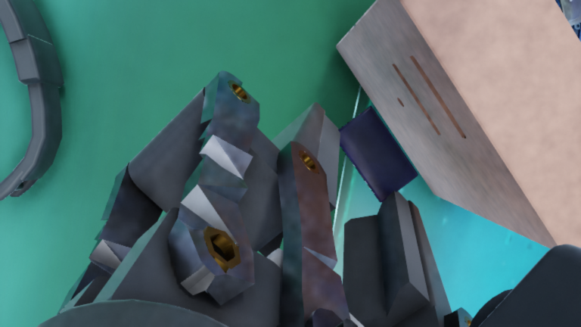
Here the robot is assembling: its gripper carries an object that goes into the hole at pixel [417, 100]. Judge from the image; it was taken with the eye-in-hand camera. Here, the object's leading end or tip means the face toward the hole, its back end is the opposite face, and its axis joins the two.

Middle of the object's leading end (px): (395, 140)
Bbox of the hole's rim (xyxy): [392, 63, 441, 135]
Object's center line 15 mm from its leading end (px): (357, 168)
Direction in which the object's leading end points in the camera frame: [0.81, -0.59, -0.01]
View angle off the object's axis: 80°
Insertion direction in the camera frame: [0.82, -0.57, -0.02]
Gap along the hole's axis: 15 mm
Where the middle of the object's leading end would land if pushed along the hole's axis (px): (434, 113)
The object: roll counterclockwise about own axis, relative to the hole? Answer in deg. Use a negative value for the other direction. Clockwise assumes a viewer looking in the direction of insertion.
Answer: -5
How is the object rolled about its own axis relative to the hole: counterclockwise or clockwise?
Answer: Clockwise
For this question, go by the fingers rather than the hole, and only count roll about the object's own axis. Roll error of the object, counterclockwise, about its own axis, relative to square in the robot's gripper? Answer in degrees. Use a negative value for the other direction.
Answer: 2
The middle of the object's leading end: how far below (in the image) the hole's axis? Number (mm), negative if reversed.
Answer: 7
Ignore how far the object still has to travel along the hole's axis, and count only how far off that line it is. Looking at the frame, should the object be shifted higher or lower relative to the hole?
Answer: Higher
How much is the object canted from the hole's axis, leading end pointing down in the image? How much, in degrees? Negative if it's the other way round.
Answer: -2
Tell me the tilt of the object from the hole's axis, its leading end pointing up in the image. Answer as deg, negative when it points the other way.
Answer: 2
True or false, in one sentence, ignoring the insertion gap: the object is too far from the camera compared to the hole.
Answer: False, it is not too far from the camera.
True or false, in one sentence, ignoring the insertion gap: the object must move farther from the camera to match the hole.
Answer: True, it must move farther from the camera.
